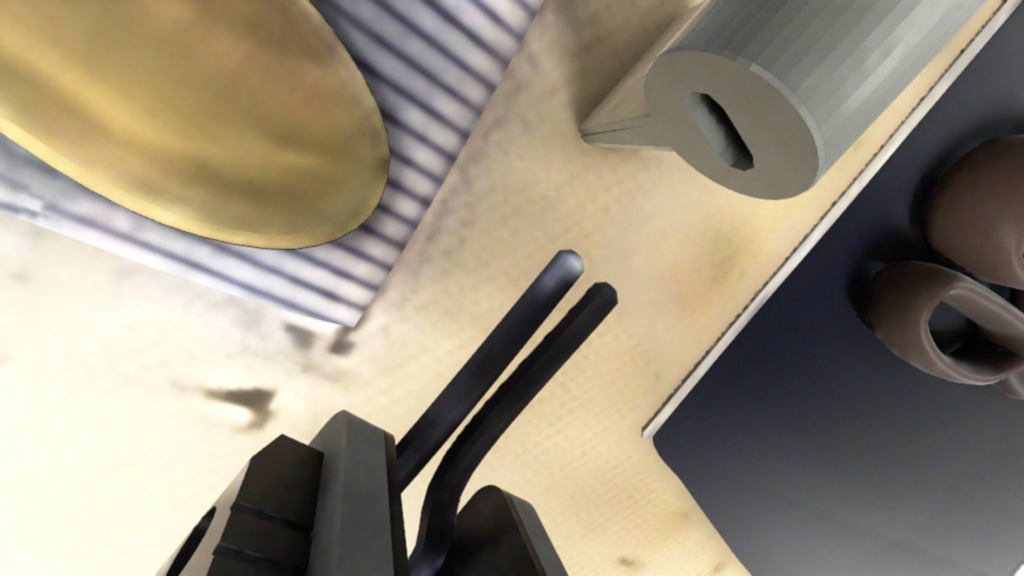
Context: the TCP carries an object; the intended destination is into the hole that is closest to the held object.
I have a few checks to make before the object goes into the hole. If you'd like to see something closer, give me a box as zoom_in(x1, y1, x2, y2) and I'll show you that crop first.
zoom_in(290, 6, 860, 576)
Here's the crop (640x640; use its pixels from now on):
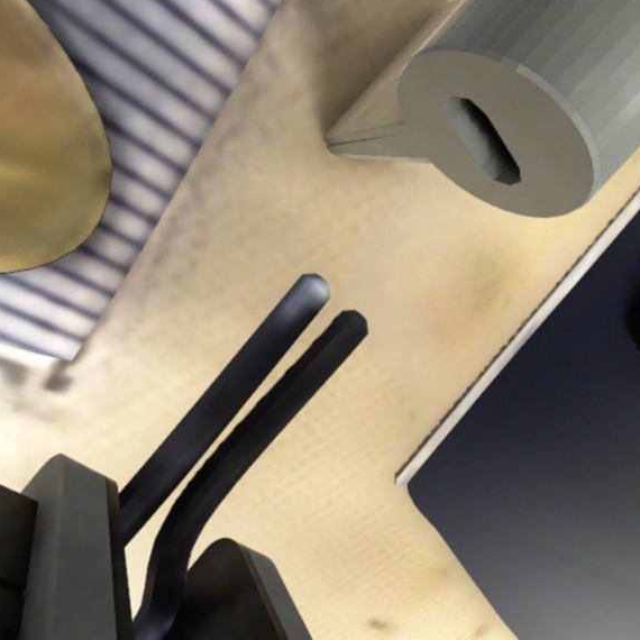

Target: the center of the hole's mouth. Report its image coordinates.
(483, 143)

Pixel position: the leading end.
(343, 297)

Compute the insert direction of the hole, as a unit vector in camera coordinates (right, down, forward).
[0.67, -0.74, -0.05]

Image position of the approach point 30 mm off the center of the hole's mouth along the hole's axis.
(317, 323)

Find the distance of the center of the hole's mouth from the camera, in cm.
6.7 cm

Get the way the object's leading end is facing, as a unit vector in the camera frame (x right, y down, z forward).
[0.66, -0.75, 0.02]

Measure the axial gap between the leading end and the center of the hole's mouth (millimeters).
25.6 mm

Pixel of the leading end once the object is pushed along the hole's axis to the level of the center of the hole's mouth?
(491, 135)

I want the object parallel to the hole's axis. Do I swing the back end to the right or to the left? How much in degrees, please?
Left, 1.1 deg

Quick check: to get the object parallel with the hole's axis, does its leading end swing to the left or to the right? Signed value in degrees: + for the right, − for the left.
1.1

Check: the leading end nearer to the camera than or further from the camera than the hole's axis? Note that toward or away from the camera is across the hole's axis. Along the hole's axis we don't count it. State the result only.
Nearer

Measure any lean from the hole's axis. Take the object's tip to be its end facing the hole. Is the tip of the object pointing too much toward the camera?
No

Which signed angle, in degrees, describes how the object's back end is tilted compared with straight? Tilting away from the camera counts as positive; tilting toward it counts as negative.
-3.7°
